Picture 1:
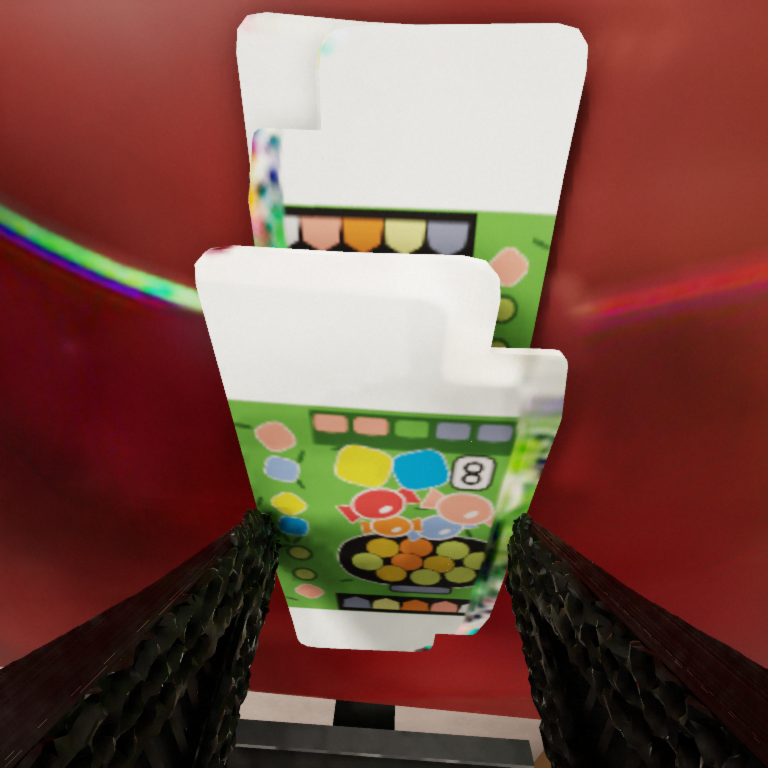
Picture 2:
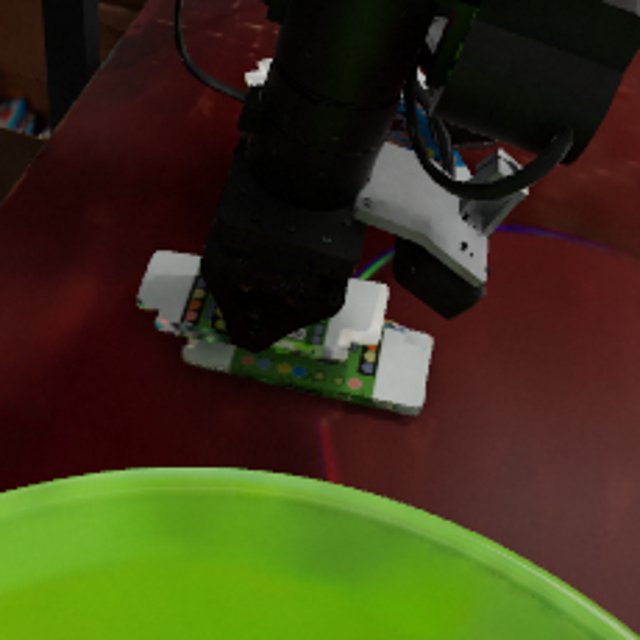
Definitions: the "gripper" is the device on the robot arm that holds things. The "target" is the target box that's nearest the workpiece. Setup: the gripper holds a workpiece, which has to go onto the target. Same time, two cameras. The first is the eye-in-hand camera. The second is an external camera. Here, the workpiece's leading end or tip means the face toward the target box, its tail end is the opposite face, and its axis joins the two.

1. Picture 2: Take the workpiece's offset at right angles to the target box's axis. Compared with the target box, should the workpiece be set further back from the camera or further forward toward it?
Further forward

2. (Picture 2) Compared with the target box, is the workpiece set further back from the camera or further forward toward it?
Further back

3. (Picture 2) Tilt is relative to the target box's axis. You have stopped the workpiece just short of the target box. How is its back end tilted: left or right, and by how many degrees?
Left, 5°

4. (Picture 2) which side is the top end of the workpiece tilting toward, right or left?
left

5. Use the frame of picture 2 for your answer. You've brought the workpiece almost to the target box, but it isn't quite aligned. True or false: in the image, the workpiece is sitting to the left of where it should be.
True
